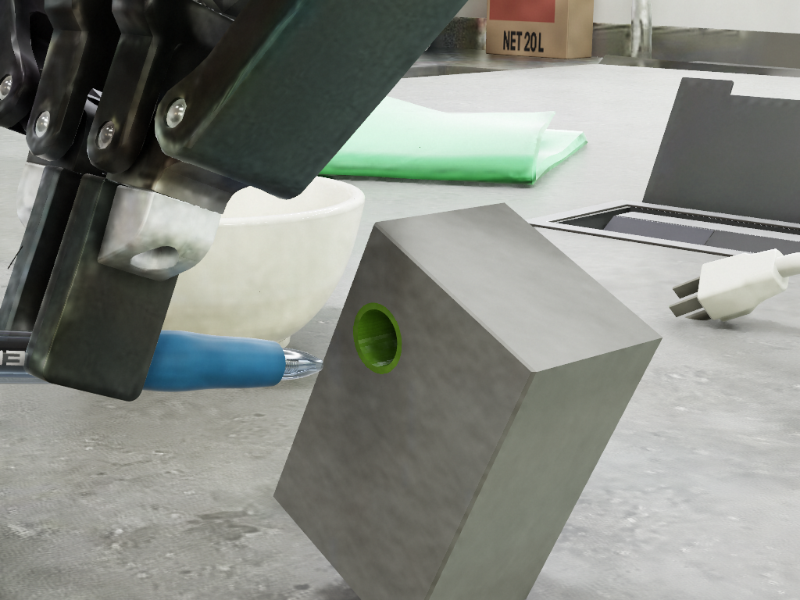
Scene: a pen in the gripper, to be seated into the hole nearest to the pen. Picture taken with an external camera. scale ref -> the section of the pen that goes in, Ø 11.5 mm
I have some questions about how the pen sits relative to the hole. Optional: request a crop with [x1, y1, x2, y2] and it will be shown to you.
[150, 210, 460, 520]
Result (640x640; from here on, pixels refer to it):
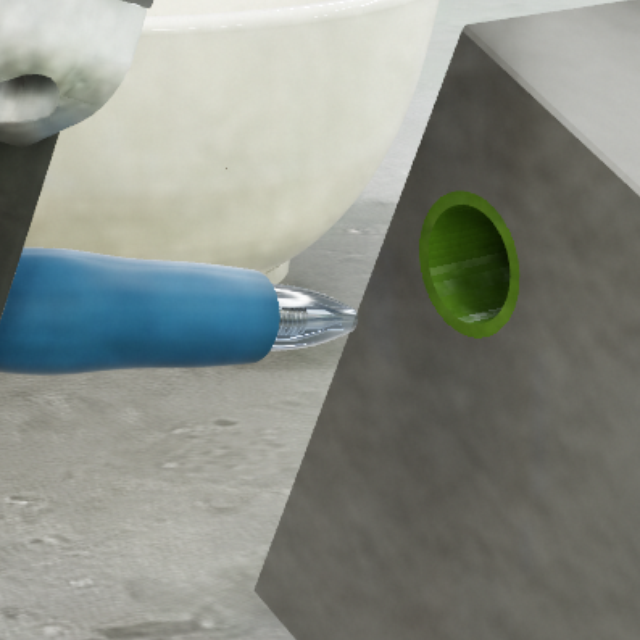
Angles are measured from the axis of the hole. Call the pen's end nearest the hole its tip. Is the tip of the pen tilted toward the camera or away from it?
away
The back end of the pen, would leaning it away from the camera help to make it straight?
Yes
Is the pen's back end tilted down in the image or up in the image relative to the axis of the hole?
Up
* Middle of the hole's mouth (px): (468, 264)
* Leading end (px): (348, 317)
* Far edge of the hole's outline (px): (430, 273)
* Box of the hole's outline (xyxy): [428, 204, 510, 324]
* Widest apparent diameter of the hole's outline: 121 px
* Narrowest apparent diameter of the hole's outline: 79 px
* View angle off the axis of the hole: 49°
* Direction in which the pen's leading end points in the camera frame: [0.72, 0.05, 0.70]
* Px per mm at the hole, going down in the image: 9.2
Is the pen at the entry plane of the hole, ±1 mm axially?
No
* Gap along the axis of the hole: 17.7 mm
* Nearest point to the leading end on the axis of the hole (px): (343, 292)
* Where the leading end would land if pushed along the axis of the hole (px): (473, 288)
